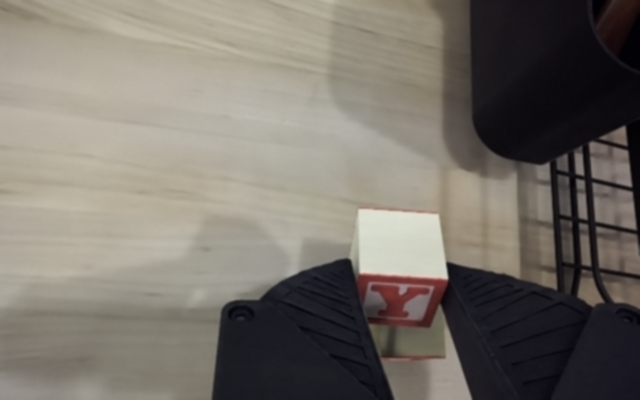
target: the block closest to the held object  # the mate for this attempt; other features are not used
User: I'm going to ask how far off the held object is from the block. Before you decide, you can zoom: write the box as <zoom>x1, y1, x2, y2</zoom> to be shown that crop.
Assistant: <zoom>240, 140, 500, 400</zoom>
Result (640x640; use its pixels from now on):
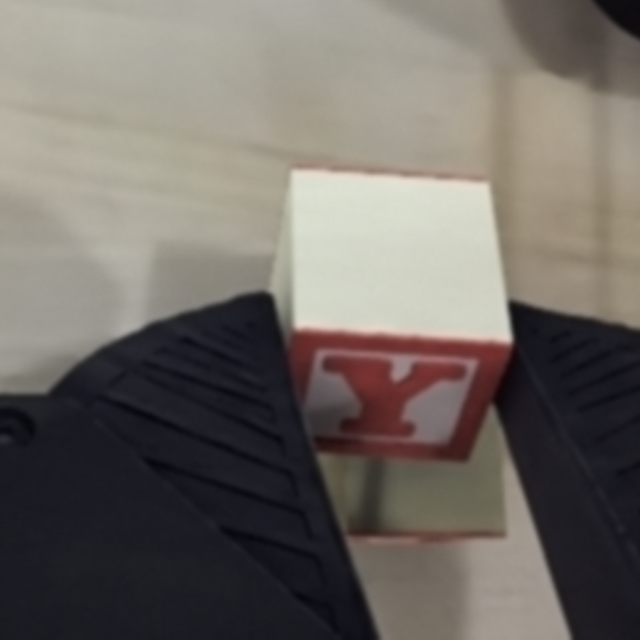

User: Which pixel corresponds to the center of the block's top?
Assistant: (424, 442)

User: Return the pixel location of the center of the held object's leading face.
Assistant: (363, 371)

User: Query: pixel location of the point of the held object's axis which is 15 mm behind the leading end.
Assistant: (379, 312)

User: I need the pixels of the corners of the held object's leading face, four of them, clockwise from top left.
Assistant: (268, 287), (449, 299), (468, 463), (269, 450)

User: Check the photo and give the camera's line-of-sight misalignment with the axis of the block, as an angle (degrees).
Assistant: 30

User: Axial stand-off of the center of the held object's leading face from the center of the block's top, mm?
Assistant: 13.0 mm

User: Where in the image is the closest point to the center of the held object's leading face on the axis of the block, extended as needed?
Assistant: (466, 434)

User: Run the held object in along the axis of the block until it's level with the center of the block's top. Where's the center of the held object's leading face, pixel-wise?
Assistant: (326, 382)

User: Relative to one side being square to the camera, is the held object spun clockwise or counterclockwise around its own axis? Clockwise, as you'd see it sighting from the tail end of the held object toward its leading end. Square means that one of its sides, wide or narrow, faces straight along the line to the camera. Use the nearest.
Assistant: Counterclockwise

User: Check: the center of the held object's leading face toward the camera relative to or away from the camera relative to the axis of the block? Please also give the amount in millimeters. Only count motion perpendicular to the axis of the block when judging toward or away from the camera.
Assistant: 14.6 mm toward

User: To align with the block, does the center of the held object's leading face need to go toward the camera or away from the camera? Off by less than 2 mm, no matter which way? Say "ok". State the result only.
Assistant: Away

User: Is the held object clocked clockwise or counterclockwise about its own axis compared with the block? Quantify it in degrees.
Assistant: 8 degrees clockwise

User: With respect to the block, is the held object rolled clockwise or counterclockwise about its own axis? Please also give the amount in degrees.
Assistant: 8 degrees clockwise

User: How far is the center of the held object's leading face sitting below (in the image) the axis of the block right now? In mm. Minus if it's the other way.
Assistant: -12.9

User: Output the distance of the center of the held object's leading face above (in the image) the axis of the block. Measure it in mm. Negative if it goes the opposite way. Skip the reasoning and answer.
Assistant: 12.9

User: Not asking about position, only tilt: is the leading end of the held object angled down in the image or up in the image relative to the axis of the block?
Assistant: Down

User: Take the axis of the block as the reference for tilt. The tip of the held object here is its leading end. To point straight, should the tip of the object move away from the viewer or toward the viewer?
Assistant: toward

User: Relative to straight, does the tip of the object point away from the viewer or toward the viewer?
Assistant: away

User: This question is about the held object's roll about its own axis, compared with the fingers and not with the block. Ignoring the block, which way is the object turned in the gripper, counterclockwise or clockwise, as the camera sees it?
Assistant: It's turned clockwise in the gripper.

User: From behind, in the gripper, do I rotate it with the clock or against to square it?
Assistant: against
